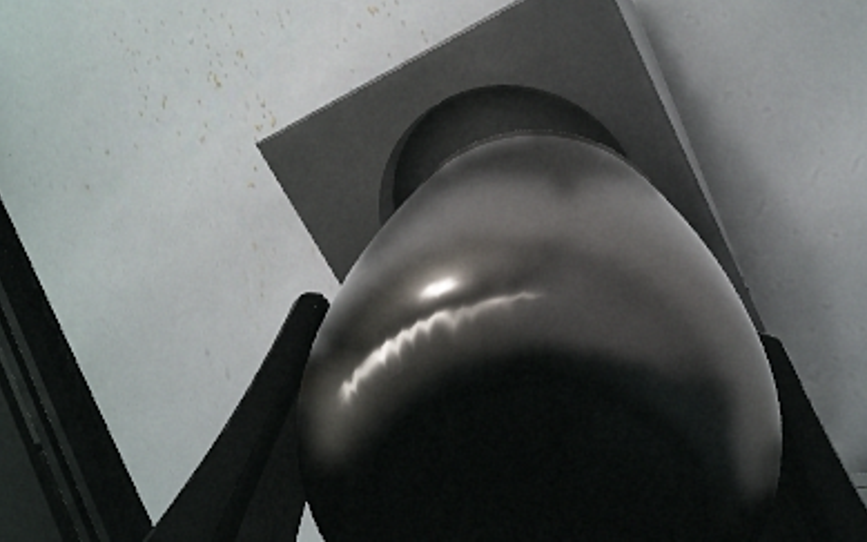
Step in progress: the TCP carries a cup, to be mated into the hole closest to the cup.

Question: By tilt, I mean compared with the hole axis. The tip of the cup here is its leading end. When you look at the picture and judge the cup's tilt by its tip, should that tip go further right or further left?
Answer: The tip should go further right.

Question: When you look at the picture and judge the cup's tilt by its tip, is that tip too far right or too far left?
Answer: The tip is too far left.

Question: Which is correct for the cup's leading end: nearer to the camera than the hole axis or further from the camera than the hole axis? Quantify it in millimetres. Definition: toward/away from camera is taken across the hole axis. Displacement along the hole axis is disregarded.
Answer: 2 mm further

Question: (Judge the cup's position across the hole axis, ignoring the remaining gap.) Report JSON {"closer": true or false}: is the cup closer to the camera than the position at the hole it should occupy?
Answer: {"closer": false}

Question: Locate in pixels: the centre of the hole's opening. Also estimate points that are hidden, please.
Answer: (507, 219)

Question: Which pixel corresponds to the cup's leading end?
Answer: (536, 269)

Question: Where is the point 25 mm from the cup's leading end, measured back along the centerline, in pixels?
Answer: (535, 322)

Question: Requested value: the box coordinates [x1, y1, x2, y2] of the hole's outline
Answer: [378, 85, 643, 338]

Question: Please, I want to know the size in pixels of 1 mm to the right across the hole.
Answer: 3.6

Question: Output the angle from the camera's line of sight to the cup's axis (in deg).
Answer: 25.6

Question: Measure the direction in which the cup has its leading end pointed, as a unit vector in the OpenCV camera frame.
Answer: [0.04, -0.30, 0.95]

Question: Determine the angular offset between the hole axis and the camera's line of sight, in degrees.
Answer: 21.0

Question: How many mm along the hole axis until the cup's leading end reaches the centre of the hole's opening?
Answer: 19 mm

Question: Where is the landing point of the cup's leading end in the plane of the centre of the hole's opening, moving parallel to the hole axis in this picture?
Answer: (543, 240)

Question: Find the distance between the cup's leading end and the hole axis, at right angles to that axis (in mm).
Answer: 11
